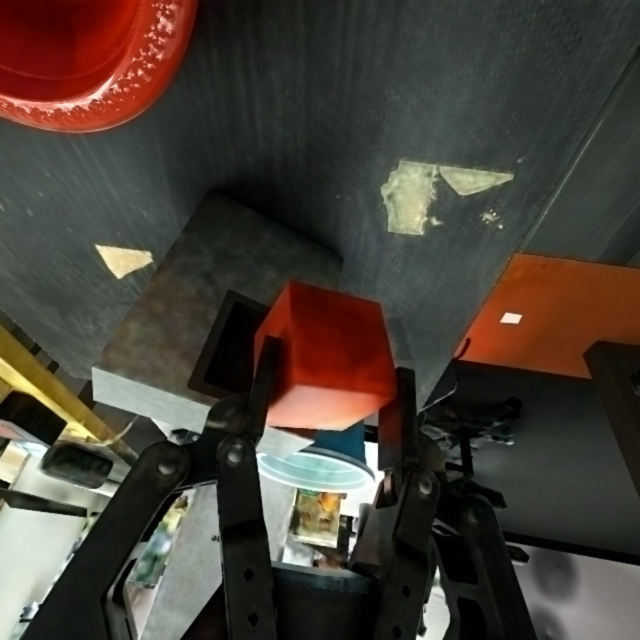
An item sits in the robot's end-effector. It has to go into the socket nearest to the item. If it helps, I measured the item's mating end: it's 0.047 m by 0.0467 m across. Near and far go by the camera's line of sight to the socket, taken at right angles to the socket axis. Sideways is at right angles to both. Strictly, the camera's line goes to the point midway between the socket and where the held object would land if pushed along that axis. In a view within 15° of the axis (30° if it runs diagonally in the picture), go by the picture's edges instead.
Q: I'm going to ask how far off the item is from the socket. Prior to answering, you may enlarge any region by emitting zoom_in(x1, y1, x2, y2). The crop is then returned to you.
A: zoom_in(70, 160, 430, 520)
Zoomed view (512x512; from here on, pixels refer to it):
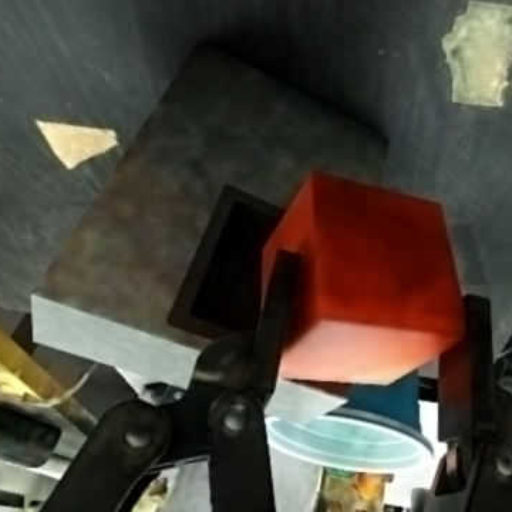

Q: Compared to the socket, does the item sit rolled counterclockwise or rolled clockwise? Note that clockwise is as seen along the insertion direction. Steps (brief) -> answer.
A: Across its leading end, its midline runs from (260, 308) to (380, 323)
Matched to the socket, that would run from (262, 292) to (380, 337)
So it's rolled about 14° counterclockwise
Answer: Counterclockwise

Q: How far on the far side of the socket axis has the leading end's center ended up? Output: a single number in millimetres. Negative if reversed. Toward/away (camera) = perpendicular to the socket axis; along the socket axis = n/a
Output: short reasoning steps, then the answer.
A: Leading end at (323, 316), socket at (279, 278)
Gap along the axis ≈ 6.9 mm
Pushed straight in, it lands at (315, 323)
Its miss has a component of 6.7 px towards the camera
Scale that way ≈ 2.33 px/mm
Offset = 6.7 / 2.33 = 2.9 mm
Answer: -2.9

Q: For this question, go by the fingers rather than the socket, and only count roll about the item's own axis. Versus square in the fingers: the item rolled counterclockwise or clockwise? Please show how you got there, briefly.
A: Across its leading end, its midline runs from (260, 308) to (380, 323)
Square in the fingers, that would run from (261, 296) to (380, 334)
So it's rolled about 11° counterclockwise
Answer: Counterclockwise

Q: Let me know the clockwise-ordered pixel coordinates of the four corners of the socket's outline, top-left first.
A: (234, 199), (350, 250), (328, 365), (187, 314)

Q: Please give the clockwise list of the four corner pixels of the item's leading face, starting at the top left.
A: (261, 248), (374, 268), (388, 385), (258, 378)

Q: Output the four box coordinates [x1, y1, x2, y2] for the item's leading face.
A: [258, 248, 388, 385]

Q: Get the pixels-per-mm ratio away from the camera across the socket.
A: 2.3

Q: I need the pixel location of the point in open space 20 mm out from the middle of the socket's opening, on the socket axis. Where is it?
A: (299, 253)

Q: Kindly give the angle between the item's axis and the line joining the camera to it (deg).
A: 34°

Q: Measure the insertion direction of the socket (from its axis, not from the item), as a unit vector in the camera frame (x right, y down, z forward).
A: [-0.47, 0.50, 0.73]

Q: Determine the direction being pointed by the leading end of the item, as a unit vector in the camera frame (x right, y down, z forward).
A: [-0.46, 0.52, 0.72]

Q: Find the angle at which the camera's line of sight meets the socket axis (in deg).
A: 33°

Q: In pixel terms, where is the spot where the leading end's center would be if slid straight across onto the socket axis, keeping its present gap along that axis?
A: (285, 270)

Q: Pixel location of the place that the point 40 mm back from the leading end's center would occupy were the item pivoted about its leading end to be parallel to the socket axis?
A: (380, 265)
